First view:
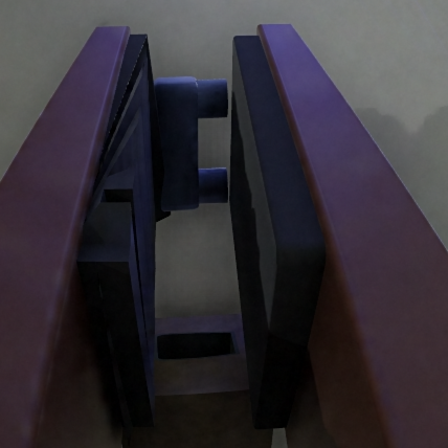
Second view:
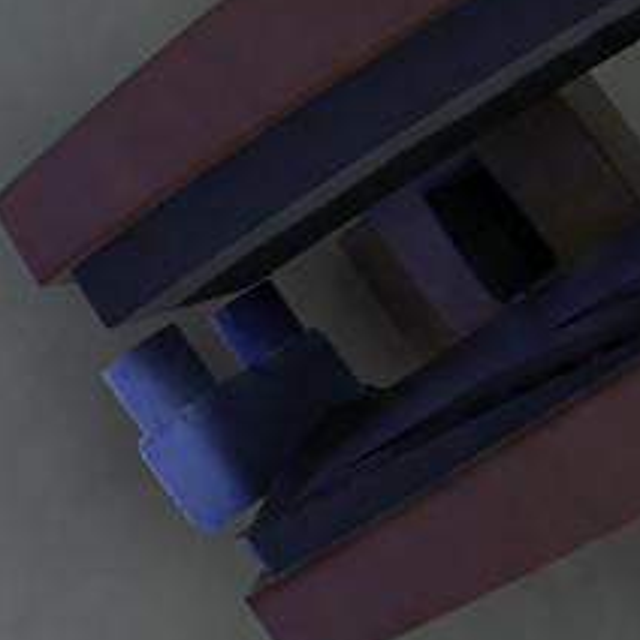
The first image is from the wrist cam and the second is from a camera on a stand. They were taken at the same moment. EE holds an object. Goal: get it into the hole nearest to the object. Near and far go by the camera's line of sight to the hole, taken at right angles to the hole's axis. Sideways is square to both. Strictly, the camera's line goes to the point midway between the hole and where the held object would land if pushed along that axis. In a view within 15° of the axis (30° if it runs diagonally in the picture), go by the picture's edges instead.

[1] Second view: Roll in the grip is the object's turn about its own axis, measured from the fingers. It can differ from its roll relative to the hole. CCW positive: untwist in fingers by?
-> -3°

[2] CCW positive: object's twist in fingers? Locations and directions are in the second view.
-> +3°

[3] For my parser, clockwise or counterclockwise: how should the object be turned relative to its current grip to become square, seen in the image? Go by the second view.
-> clockwise

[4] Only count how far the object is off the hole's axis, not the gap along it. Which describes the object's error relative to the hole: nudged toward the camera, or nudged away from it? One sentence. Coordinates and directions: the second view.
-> It's nudged away from the camera.

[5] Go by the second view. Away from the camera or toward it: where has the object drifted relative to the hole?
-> Away from it

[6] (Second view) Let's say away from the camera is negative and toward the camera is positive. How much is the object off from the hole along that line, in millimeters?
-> -8.2 mm

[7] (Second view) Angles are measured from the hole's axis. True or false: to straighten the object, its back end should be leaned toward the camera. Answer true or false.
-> false

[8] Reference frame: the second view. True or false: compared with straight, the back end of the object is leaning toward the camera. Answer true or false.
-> true
